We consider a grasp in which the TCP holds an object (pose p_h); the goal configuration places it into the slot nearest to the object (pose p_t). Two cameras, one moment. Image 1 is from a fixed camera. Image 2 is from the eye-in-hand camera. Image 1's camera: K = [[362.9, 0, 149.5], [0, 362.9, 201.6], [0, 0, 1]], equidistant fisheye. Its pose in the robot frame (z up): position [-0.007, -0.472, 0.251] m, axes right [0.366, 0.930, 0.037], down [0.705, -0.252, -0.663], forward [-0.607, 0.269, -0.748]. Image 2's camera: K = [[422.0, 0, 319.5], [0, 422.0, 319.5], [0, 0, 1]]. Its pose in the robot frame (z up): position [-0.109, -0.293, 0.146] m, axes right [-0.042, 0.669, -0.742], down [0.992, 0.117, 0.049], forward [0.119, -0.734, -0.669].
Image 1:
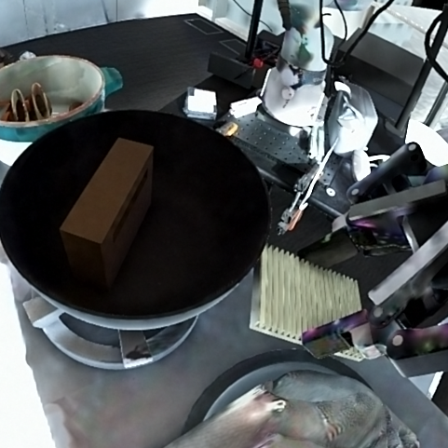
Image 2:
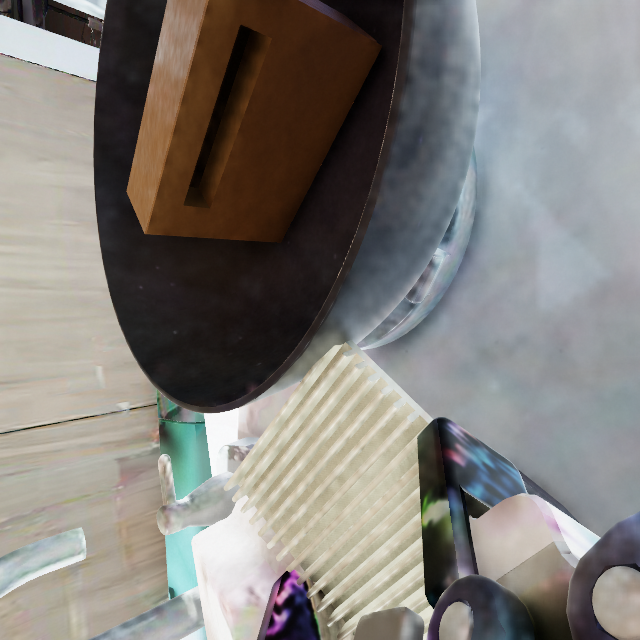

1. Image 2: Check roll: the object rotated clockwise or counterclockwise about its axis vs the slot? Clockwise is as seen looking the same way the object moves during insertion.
clockwise
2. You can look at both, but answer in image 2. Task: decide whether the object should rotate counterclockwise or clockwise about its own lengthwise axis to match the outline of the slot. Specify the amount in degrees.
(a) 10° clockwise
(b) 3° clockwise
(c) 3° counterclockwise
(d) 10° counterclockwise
d
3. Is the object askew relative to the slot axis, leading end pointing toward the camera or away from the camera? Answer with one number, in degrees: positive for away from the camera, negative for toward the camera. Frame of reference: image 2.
-7
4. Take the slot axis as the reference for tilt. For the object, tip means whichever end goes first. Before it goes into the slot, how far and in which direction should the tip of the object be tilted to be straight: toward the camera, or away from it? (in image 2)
7° away from the camera
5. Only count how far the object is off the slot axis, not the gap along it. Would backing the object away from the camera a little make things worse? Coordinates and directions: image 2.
Yes
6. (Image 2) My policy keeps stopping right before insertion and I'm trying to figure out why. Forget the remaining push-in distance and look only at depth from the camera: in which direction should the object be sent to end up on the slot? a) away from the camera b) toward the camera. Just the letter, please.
b
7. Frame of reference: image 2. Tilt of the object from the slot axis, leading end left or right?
left
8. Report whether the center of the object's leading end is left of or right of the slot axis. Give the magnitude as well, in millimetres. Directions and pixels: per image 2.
27.3 mm left
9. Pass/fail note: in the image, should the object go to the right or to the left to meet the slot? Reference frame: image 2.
To the right
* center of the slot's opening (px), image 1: [131, 203]
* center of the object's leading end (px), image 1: [256, 280]
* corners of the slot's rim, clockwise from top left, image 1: [147, 167], [147, 178], [113, 244], [112, 234]
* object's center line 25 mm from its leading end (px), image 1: [293, 294]
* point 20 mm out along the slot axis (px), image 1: [161, 212]
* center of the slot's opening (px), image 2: [222, 130]
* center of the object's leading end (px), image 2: [279, 418]
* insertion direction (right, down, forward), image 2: [-0.47, -0.74, 0.47]
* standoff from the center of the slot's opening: 86.2 mm
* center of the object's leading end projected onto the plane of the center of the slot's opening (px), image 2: [175, 210]
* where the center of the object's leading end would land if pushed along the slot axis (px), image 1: [110, 235]
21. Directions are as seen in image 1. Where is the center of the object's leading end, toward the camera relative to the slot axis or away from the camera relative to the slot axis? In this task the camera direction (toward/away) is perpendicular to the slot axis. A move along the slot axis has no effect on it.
toward
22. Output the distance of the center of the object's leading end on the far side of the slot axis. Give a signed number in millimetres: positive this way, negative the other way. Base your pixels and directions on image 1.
-24.3
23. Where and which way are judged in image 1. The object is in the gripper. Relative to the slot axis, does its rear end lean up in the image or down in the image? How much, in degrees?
5° down
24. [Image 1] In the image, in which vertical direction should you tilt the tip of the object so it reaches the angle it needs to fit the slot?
Down
